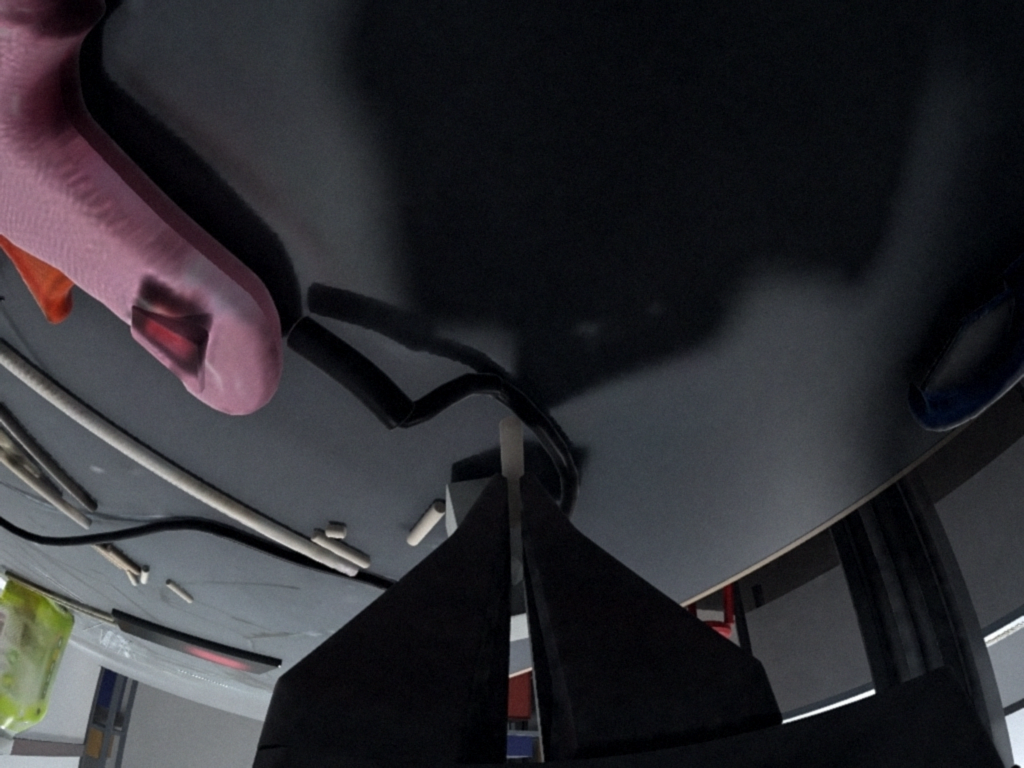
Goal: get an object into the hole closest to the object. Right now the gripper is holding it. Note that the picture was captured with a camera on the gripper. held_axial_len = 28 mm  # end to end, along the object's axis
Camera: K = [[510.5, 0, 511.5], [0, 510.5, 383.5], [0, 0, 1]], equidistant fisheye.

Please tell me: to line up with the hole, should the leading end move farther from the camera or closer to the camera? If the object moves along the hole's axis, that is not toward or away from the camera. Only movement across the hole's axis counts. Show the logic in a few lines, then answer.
Leading end at (515, 523), hole at (506, 570)
Gap along the axis ≈ 19.5 mm
Pushed straight in, it lands at (506, 558)
Its miss has a component of 12.1 px farther from the camera
Scale that way ≈ 3.41 px/mm
Offset = 12.1 / 3.41 = 3.5 mm
Final answer: Closer
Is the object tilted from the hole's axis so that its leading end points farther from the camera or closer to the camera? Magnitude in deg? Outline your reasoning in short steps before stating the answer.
Leading end at (515, 523)
20 mm back along its center line: (512, 453)
If it were straight, that would be at (527, 475)
The difference has a component of 20.6 px farther from the camera
At about 3.95 px/mm, that's 20.6 / 3.95 = 5.2 mm
Its rear end leans asin(5.2 / 20) = 15° that way, so its leading end points closer to the camera
Final answer: Closer, 15 degrees
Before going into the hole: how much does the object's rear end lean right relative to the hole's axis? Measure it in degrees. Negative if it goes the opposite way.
-12
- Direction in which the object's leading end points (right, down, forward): [0.04, 0.88, 0.47]
